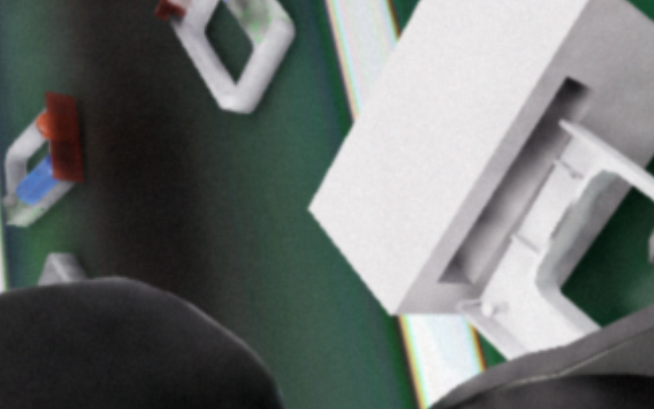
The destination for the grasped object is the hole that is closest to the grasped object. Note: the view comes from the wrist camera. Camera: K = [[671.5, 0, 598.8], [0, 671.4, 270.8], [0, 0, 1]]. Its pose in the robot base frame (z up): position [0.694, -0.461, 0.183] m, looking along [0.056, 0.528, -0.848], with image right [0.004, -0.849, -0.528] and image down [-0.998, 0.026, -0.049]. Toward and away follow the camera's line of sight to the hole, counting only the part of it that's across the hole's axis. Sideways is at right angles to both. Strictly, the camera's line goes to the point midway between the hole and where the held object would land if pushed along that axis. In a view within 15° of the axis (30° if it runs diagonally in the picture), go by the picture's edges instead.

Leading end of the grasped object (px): (516, 219)
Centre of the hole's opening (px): (516, 189)
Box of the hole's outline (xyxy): [436, 75, 599, 284]
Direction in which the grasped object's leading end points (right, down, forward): [-0.72, -0.59, 0.37]
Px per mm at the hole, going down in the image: 3.6
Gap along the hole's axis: 2 mm
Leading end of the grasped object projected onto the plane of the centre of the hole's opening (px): (511, 214)

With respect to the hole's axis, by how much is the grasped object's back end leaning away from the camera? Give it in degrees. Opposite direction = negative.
4

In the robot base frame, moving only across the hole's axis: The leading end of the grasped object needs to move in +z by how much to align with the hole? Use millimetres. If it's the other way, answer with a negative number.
5

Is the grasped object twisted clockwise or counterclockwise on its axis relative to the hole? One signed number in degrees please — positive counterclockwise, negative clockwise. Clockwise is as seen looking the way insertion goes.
1

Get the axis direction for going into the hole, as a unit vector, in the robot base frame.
[0.65, 0.76, 0.00]

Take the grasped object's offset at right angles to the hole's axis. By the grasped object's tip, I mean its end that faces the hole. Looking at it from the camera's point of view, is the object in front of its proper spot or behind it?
behind

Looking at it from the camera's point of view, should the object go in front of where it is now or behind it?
front

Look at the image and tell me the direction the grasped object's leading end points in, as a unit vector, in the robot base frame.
[0.60, 0.79, 0.09]

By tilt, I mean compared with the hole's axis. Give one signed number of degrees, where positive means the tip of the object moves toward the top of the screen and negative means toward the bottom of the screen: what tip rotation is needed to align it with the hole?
5

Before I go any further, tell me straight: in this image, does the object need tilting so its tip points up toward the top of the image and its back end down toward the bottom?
Yes

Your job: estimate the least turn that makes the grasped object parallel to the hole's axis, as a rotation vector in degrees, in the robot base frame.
[-4, 4, -3]
